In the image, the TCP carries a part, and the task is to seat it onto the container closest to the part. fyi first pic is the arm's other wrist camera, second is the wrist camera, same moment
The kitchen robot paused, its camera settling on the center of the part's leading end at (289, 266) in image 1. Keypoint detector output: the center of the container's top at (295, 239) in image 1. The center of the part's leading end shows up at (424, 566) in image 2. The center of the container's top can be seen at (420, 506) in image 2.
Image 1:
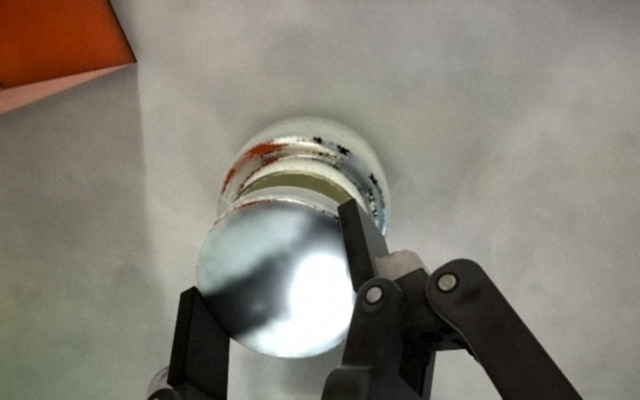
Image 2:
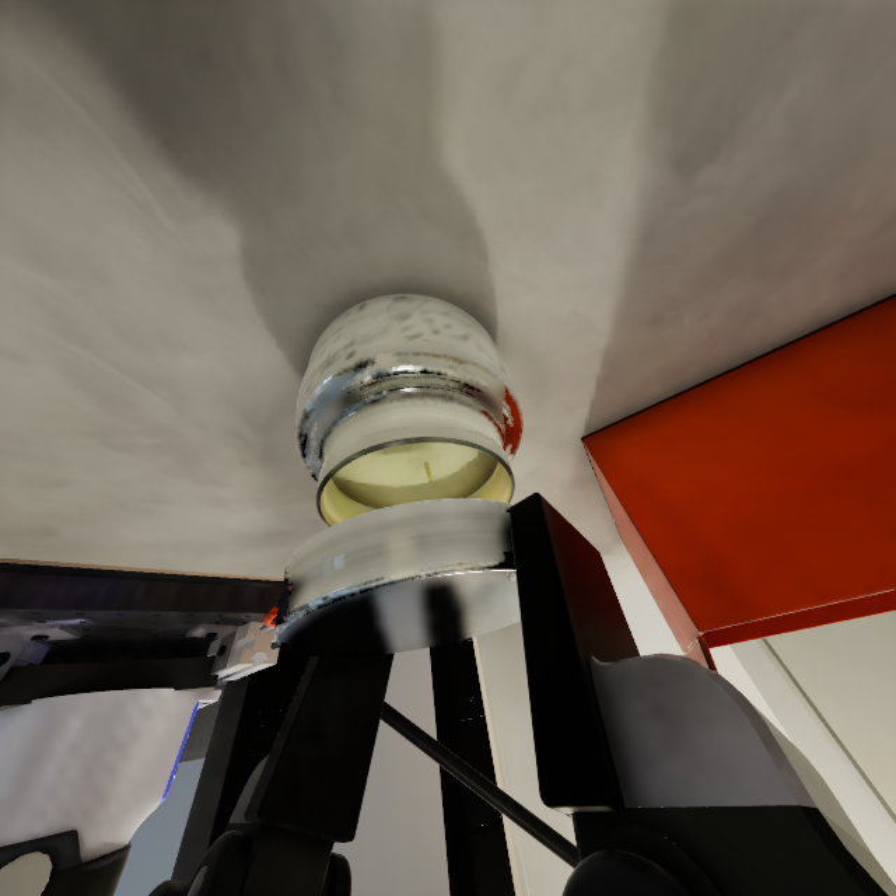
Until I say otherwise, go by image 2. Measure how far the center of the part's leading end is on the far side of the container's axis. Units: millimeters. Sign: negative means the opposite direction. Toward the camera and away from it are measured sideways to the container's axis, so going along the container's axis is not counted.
-2.4
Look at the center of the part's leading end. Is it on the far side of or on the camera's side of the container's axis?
Camera's side
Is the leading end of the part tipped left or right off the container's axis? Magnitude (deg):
1.7 degrees left
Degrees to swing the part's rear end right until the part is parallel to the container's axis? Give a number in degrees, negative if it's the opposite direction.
-1.7
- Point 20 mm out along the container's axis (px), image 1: (289, 262)
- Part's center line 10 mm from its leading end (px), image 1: (284, 279)
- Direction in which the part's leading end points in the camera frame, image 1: [0.10, -0.33, 0.94]
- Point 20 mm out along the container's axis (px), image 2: (426, 574)
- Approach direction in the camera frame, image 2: [-0.14, -0.74, 0.66]
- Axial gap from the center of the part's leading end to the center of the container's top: 18.9 mm
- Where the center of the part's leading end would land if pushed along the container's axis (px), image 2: (419, 502)
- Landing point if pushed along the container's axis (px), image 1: (295, 245)
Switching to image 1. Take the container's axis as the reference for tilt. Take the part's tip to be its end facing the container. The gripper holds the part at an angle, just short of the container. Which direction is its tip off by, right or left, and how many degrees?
Right, 1.7 degrees
